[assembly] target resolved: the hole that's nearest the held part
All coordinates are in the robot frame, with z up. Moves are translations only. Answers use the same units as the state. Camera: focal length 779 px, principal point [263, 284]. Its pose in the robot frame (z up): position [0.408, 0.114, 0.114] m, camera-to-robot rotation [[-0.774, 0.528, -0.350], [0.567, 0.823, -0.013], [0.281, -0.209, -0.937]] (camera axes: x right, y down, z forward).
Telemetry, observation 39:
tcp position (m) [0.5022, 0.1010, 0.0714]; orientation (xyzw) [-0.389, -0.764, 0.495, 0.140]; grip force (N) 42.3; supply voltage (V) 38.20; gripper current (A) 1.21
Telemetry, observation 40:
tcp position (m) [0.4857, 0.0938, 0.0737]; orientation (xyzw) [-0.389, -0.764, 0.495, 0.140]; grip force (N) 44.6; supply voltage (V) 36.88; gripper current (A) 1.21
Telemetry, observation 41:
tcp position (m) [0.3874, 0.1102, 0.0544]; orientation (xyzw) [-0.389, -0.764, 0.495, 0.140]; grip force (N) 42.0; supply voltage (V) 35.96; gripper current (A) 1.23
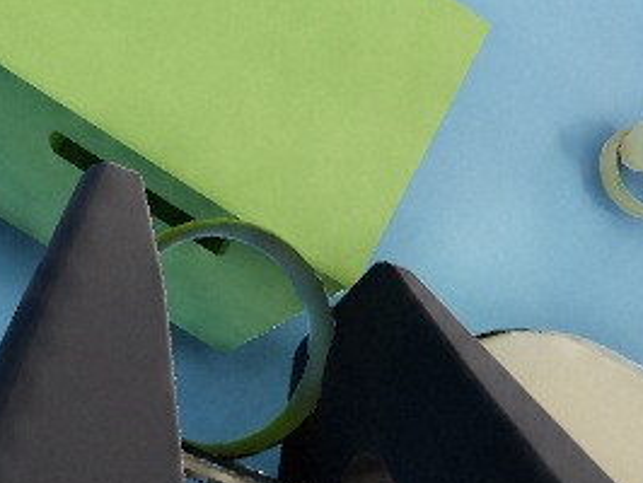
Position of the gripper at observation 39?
[0.5022, 0.1010, 0.0714]
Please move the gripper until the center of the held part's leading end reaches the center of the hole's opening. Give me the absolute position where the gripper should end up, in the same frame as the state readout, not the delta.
[0.3908, 0.0995, 0.0413]
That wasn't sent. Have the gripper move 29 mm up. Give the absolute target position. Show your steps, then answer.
Now at [0.3874, 0.1102, 0.0544]
Move by [0.0000, 0.0000, 0.0290]
x: 0.3874 + 0.0000 = 0.3874
y: 0.1102 + 0.0000 = 0.1102
z: 0.0544 + 0.0290 = 0.0834
So: [0.3874, 0.1102, 0.0834]
